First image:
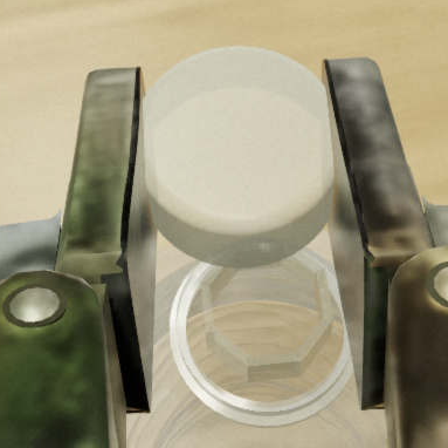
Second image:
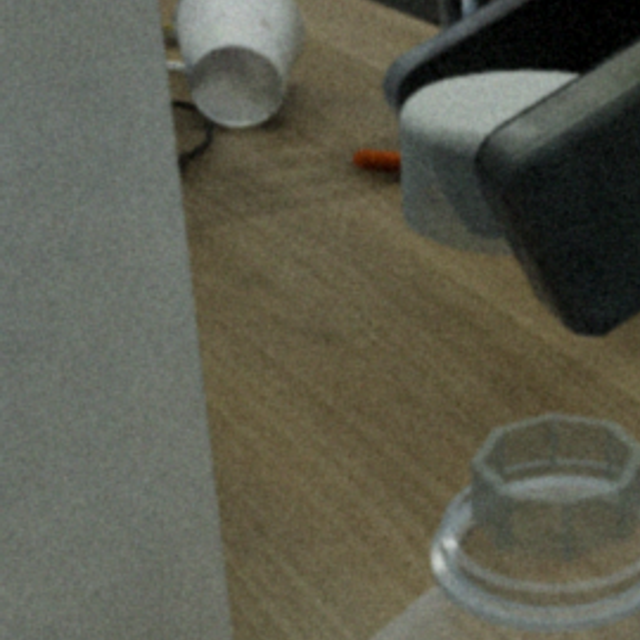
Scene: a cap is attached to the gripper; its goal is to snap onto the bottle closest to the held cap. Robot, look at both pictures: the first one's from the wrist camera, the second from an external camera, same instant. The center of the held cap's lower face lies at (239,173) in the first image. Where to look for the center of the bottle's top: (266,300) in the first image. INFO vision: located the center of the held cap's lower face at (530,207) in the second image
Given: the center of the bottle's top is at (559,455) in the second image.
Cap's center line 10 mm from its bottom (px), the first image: (237,134)
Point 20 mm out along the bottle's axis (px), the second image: (560,299)
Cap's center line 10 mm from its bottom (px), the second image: (529,114)
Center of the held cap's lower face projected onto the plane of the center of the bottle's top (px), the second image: (531,479)
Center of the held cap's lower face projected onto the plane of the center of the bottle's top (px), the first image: (242,269)

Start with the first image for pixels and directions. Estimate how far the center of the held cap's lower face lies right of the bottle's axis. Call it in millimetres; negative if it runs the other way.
-3

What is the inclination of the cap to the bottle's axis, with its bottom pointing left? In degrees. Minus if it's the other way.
-1

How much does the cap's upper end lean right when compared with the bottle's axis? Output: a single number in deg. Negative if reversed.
-1

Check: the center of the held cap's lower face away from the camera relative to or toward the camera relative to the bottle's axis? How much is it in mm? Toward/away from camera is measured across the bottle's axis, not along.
Away, 5 mm

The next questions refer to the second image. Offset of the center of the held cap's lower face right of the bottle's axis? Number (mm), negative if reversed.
-3

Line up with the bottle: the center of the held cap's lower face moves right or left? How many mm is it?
Right, 3 mm
